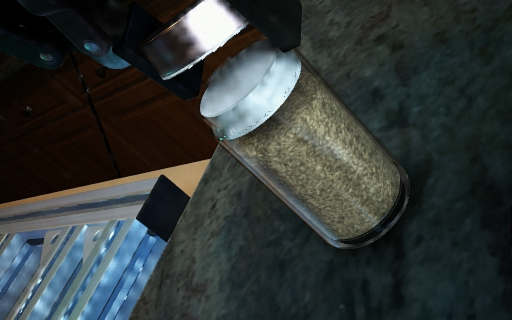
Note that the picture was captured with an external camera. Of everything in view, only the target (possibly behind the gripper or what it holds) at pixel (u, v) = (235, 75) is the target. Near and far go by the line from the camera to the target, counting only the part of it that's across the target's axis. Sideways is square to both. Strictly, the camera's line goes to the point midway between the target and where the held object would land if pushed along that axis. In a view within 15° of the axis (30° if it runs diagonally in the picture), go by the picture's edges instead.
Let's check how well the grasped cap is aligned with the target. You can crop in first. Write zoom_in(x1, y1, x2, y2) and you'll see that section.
zoom_in(100, 0, 320, 220)
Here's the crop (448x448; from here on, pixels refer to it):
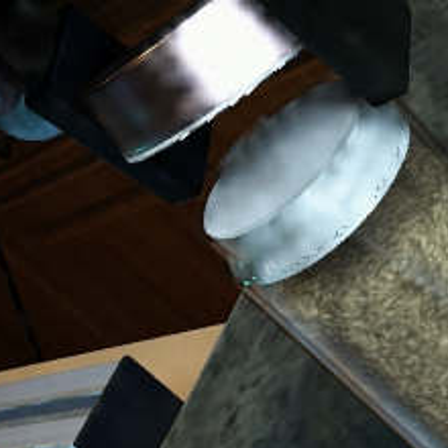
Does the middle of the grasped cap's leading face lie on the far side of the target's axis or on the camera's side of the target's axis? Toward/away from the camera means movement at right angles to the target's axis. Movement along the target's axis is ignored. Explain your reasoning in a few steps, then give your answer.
Lower end at [231, 86], target at [276, 153]
Gap along the axis ≈ 11.3 mm
Pushed straight on, it lands at [274, 131]
Its miss has a component of 16.7 px away from the camera
Scale that way ≈ 2.0 px/mm
Offset = 16.7 / 2.0 = 8.4 mm
Answer: Far side
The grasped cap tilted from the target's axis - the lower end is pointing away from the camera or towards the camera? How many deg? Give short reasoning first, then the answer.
If it were straight, the grasped cap would be seen about 73° from end-on
It's seen about 84° from end-on
Its top leans 84 - 73 = 11° away from the camera, so its lower end points towards the camera
Answer: 11° towards
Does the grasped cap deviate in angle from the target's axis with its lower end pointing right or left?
Left
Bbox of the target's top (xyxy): [192, 67, 367, 240]
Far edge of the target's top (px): [249, 124]
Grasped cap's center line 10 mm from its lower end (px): [197, 38]
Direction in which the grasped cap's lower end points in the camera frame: [0.57, 0.76, 0.30]
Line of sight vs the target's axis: 69°
